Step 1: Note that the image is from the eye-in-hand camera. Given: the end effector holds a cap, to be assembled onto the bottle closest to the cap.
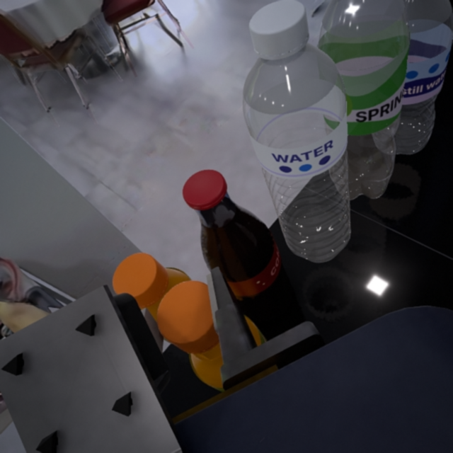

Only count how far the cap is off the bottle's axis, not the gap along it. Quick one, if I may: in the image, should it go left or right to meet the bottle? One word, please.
left
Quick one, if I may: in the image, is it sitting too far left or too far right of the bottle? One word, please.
right
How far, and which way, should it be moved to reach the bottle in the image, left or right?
3.1 mm left
